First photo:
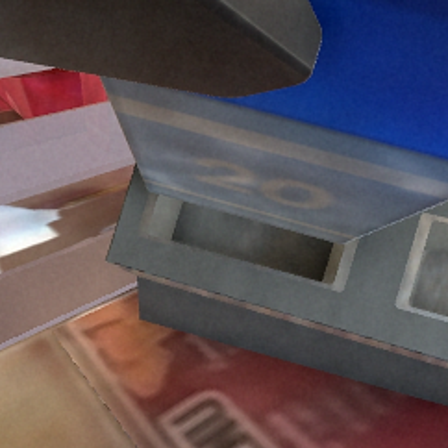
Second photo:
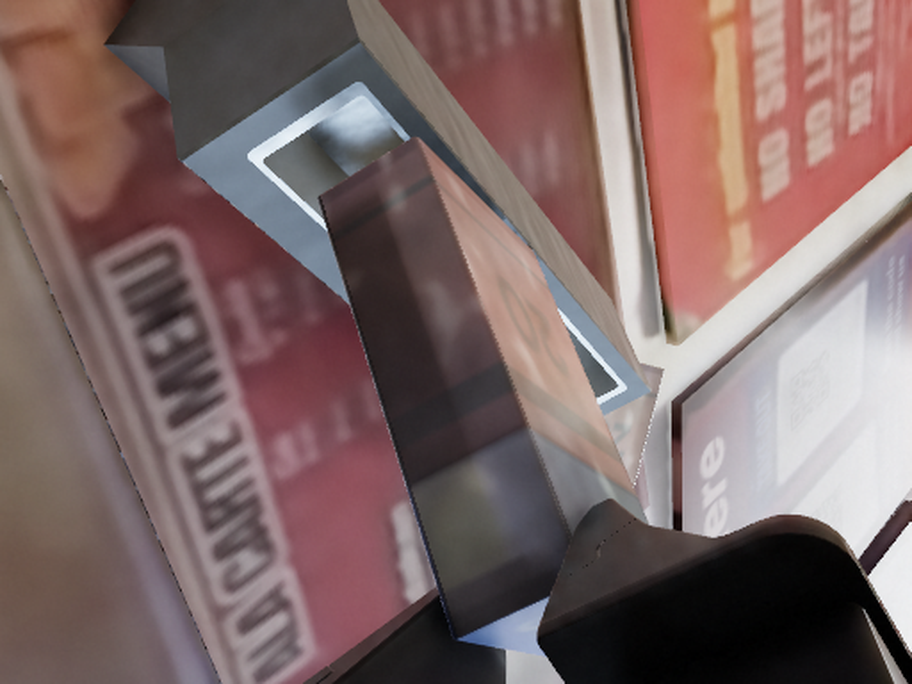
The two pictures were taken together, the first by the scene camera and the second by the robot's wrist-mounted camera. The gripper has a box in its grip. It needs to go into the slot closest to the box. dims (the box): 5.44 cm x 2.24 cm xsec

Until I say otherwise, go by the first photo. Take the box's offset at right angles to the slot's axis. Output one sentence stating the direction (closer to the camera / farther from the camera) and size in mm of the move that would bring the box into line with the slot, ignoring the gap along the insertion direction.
Move it 8 mm closer to the camera.
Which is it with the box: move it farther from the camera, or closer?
Move it closer to the camera, 8 mm.
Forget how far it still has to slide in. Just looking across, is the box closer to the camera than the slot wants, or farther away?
farther away
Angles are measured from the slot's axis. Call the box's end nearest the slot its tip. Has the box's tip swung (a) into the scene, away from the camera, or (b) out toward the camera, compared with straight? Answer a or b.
a
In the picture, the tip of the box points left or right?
left
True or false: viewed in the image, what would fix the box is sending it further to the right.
False
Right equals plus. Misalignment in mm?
3 mm
